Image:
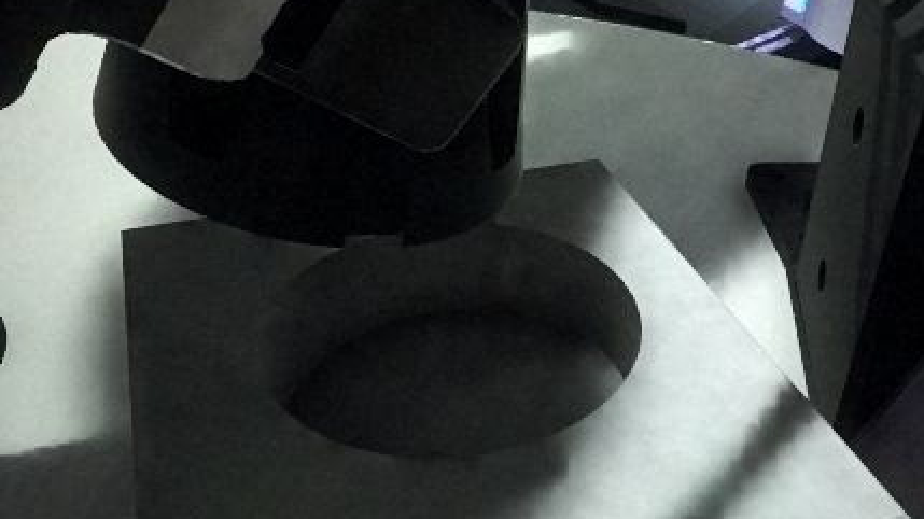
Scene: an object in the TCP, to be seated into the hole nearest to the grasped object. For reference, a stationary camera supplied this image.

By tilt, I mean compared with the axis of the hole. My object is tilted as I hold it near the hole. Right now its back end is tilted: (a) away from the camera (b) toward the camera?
b
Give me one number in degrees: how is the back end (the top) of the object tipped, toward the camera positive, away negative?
+5°
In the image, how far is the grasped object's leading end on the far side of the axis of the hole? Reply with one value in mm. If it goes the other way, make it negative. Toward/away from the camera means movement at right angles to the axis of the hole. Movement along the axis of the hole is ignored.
15
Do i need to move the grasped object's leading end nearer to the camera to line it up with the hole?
yes
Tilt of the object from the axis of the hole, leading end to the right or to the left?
left
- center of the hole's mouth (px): (458, 321)
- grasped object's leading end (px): (328, 125)
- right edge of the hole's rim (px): (635, 301)
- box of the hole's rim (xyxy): [256, 222, 640, 458]
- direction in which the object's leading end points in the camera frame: [-0.35, 0.75, 0.57]
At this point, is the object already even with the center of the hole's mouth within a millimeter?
no
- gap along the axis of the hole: 30 mm
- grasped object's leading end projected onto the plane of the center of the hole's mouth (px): (351, 279)
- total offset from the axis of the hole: 23 mm
